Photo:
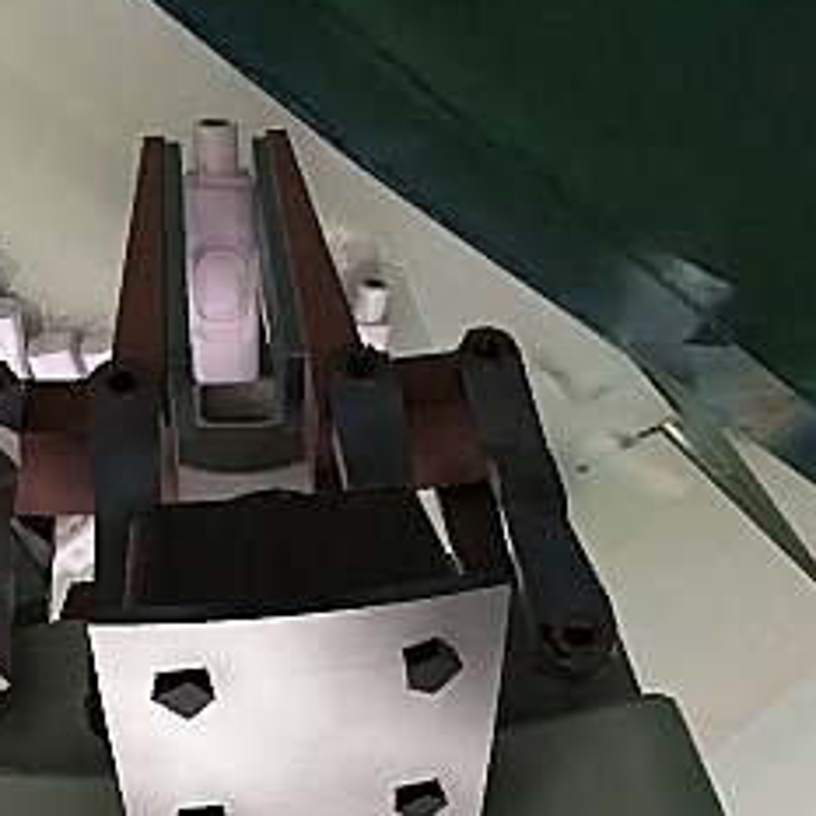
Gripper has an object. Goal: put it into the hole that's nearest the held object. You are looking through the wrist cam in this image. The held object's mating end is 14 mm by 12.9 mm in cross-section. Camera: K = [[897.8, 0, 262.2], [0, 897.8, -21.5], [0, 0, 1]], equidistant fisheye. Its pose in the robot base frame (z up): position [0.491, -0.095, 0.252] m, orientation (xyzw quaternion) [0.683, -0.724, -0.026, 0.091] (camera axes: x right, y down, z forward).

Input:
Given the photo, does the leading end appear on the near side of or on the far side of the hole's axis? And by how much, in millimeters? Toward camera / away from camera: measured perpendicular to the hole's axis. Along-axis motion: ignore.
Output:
Far side, 6 mm

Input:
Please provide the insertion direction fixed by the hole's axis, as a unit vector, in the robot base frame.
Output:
[-1.00, 0.04, 0.00]

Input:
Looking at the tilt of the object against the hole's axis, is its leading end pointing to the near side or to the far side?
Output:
Near side

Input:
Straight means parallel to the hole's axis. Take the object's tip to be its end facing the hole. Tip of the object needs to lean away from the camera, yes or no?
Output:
Yes

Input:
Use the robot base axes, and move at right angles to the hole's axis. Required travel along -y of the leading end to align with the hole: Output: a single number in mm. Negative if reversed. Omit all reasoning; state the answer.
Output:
2

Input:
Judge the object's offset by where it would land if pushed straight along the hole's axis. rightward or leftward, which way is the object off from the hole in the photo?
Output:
leftward

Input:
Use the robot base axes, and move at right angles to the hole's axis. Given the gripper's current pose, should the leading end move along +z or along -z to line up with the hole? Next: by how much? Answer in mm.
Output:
+z, 6 mm
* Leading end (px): [226, 369]
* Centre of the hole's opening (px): [238, 401]
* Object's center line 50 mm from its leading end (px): [216, 155]
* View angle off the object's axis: 58 degrees
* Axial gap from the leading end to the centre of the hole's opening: 5 mm
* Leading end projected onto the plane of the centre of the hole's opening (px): [227, 386]
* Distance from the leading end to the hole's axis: 6 mm
